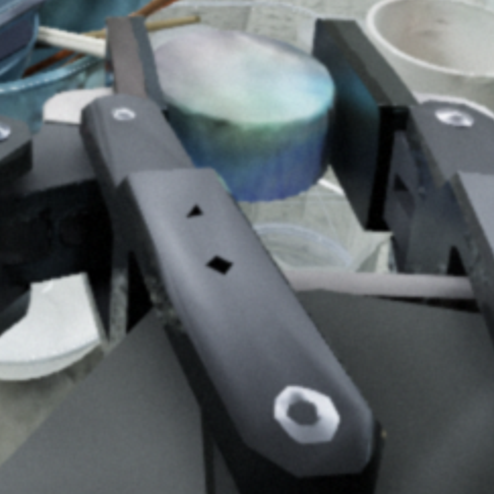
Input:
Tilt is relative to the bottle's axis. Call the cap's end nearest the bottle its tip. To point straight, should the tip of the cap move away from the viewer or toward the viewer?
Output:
away

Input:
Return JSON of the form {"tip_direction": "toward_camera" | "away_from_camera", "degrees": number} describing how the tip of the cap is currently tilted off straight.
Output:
{"tip_direction": "toward_camera", "degrees": 3}

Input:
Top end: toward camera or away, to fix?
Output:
toward

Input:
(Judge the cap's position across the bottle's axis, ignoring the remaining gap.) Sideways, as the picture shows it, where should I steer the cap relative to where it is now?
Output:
Further right
